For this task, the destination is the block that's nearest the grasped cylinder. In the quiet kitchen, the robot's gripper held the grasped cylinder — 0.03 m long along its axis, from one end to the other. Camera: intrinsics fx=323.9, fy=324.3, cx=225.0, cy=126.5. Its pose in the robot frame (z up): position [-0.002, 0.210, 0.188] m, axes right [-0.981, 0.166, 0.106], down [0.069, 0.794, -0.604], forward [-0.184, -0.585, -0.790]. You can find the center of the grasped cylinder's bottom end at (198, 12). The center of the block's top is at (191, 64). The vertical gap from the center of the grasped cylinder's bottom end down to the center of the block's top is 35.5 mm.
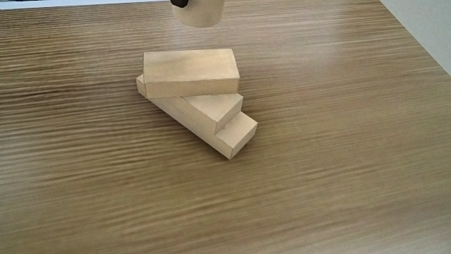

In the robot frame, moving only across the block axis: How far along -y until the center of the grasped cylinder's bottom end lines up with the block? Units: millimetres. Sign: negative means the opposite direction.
-3.6
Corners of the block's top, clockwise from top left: (142, 50), (232, 48), (241, 78), (143, 82)
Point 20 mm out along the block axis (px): (191, 39)

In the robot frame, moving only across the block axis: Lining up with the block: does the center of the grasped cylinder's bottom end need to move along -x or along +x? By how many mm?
3.5 mm +x
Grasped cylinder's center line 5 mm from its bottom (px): (198, 4)

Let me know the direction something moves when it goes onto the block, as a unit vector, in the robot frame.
[0.00, 0.00, -1.00]

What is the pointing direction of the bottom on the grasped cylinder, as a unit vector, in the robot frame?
[0.00, 0.04, -1.00]

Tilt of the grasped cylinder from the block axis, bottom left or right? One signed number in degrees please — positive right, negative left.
0

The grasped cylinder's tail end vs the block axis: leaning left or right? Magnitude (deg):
0°

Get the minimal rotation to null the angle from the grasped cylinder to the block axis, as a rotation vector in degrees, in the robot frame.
[-2, 0, 0]

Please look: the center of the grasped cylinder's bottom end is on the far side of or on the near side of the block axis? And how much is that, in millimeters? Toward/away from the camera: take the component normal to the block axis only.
4.1 mm to the far side

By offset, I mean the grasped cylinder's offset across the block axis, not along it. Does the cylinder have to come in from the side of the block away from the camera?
Yes
